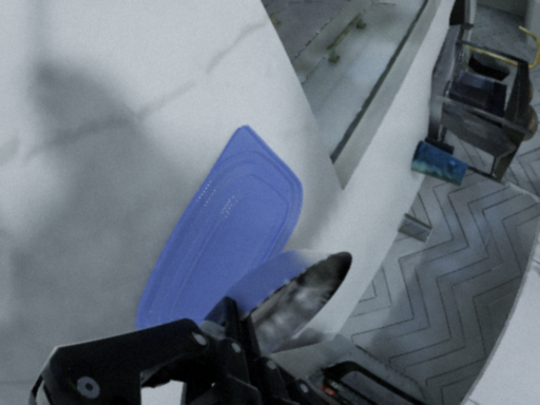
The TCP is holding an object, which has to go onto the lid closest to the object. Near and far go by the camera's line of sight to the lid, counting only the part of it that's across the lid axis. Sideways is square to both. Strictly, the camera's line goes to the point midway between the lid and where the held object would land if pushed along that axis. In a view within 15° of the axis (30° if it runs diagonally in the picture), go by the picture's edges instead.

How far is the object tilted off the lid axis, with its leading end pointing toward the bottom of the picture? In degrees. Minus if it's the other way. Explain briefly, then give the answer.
Leading end at (257, 297)
20 mm back along its center line: (275, 317)
If it were straight, that would be at (278, 312)
The difference has a component of 5.4 px toward the bottom of the picture
At about 1.42 px/mm, that's 5.4 / 1.42 = 3.8 mm
Its tail end leans asin(3.8 / 20) = 11° that way, so its leading end points toward the top of the picture
Answer: -11
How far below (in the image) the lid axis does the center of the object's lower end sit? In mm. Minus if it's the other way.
+6.1
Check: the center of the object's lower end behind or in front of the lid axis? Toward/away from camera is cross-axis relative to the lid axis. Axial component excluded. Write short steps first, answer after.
Leading end at (257, 297), lid at (230, 264)
Gap along the axis ≈ 23.4 mm
Pushed straight on, it lands at (236, 279)
Its miss has a component of 14.2 px away from the viewer
Scale that way ≈ 0.72 px/mm
Offset = 14.2 / 0.72 = 19.7 mm
Answer: behind
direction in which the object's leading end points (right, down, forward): [-0.62, -0.57, 0.54]
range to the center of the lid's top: 19.5 cm
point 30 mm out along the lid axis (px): (260, 288)
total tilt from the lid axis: 12°
